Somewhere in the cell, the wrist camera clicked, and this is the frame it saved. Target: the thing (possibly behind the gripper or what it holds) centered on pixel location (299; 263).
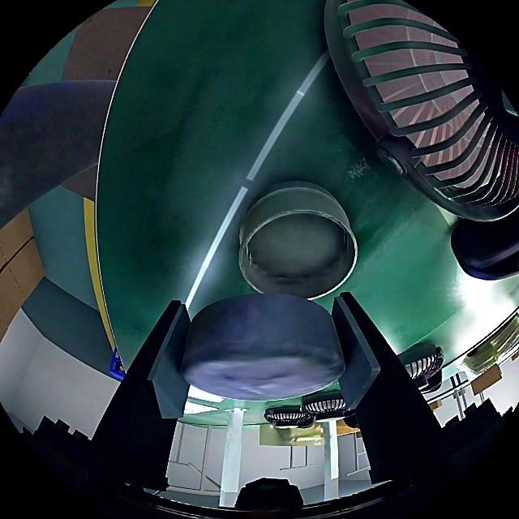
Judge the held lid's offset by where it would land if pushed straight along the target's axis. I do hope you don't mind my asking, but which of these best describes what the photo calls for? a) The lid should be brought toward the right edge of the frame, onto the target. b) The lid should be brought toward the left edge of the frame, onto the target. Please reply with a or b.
a
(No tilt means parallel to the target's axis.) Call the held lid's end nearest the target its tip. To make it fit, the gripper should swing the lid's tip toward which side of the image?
Right
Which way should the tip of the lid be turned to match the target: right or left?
Right
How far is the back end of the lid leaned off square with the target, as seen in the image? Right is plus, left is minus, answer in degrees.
4.3°
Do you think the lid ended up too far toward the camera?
No
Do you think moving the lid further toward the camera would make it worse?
No
